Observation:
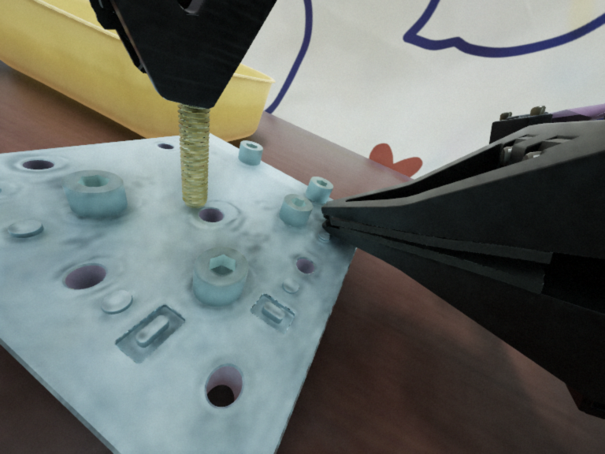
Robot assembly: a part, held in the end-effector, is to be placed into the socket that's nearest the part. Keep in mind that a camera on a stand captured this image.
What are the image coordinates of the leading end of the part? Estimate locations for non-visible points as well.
(195, 203)

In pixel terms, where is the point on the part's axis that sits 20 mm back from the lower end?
(195, 149)

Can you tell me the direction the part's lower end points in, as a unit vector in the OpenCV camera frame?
[-0.29, 0.75, 0.59]

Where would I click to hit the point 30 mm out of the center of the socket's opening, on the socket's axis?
(219, 129)

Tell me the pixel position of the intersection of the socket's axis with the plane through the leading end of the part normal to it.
(211, 211)

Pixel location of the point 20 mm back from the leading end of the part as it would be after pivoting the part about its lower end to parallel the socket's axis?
(198, 149)

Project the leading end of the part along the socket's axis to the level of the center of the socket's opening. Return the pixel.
(195, 207)

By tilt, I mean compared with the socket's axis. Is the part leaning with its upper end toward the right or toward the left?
Its upper end is leaning toward the left.

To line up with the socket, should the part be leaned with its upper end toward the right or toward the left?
Its upper end should be leaned toward the right.

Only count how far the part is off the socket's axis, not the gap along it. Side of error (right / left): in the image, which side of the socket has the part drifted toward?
Left

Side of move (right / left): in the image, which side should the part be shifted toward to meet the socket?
Right

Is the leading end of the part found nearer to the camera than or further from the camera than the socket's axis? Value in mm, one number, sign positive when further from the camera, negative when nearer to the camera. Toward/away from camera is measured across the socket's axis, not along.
3.5

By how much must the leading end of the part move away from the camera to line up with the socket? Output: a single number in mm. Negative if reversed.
-3.5

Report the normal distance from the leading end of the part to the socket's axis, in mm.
6.3
